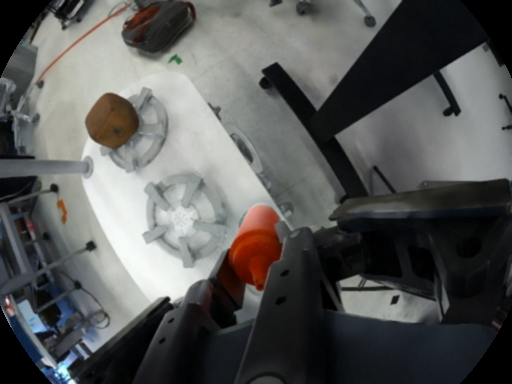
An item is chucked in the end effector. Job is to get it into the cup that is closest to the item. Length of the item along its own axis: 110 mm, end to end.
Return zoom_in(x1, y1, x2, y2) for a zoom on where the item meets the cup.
zoom_in(180, 140, 340, 300)
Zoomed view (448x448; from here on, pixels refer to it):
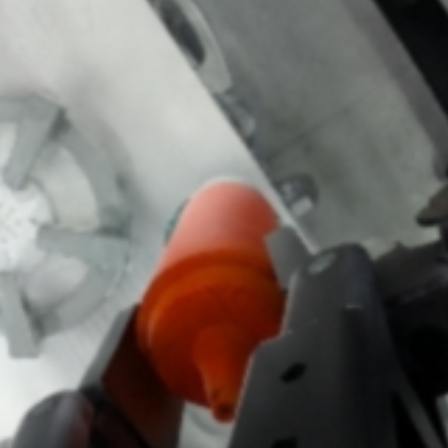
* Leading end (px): (228, 230)
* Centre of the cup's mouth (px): (225, 248)
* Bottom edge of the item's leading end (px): (228, 276)
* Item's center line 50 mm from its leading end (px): (226, 277)
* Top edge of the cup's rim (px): (226, 189)
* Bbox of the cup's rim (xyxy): [166, 190, 285, 304]
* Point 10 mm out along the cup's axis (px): (225, 256)
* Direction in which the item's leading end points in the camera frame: [0.04, -0.09, 1.00]
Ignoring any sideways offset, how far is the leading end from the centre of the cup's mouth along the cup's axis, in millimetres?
Can't tell exactly from nearly end-on: about 6 to 28 mm. A side view would settle it.
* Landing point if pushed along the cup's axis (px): (229, 220)
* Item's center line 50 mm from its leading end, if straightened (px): (224, 273)
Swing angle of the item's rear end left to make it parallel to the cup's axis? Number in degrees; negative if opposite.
+1
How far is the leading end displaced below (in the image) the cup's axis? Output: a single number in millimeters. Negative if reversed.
-10.9
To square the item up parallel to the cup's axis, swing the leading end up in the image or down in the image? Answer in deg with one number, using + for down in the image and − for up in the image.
+1
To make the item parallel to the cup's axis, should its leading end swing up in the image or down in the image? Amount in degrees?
Down, 1 degree
